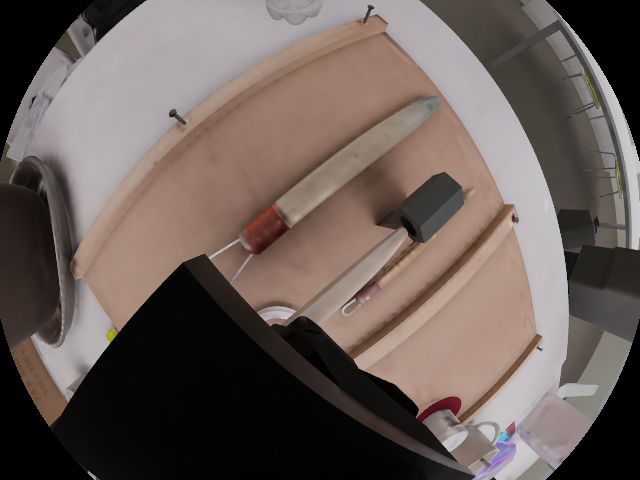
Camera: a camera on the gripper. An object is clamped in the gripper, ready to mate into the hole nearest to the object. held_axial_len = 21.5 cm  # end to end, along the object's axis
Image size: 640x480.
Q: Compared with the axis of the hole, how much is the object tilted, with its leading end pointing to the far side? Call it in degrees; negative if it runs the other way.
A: 7.7

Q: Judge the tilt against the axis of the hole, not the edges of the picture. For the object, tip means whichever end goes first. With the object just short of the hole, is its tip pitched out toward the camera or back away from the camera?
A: Back away from the camera

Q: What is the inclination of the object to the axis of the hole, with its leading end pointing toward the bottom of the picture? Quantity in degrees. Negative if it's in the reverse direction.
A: -3.0

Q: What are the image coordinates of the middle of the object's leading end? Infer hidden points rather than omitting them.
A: (405, 230)

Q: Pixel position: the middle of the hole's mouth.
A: (408, 226)

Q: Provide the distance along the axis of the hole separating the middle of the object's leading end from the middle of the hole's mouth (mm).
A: 3.0

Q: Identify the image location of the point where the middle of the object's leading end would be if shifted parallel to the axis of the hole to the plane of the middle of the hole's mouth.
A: (408, 227)
